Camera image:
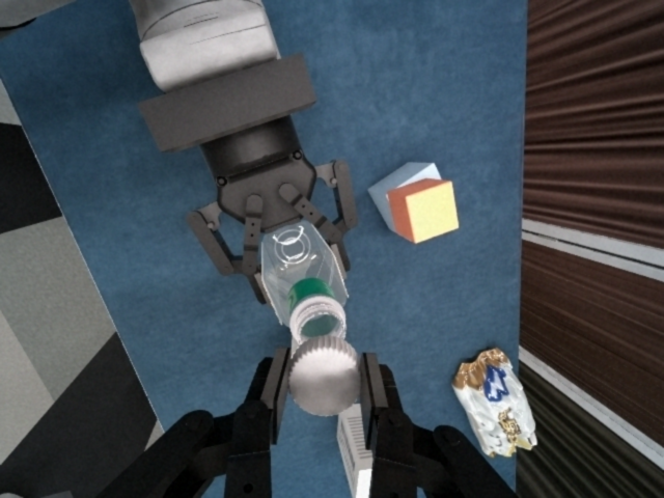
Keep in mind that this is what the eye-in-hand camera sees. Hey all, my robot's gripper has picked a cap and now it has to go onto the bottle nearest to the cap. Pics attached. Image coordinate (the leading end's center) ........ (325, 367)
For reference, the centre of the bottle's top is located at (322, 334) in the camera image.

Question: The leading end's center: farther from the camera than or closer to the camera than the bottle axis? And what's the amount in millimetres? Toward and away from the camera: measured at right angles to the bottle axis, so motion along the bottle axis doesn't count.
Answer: Closer, 1.1 mm

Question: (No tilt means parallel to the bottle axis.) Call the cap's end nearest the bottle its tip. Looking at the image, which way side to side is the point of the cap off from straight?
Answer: Right

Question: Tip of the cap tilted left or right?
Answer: Right

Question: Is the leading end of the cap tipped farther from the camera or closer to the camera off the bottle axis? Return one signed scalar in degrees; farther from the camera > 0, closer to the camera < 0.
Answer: +10

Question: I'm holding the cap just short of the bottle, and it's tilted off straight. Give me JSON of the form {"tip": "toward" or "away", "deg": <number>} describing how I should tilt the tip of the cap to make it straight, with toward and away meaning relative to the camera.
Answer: {"tip": "toward", "deg": 10}

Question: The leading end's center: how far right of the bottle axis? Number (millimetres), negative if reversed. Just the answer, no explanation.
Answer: -3.8

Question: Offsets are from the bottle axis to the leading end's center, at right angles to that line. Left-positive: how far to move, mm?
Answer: -3.8 mm
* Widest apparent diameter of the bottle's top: 49 px
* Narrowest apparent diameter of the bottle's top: 42 px
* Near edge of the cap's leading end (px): (316, 335)
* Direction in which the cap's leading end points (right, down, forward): [-0.01, -0.16, 0.99]
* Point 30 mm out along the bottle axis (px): (332, 365)
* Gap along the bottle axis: 31.6 mm
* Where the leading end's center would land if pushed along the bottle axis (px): (315, 334)
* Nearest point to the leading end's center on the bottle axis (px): (332, 367)
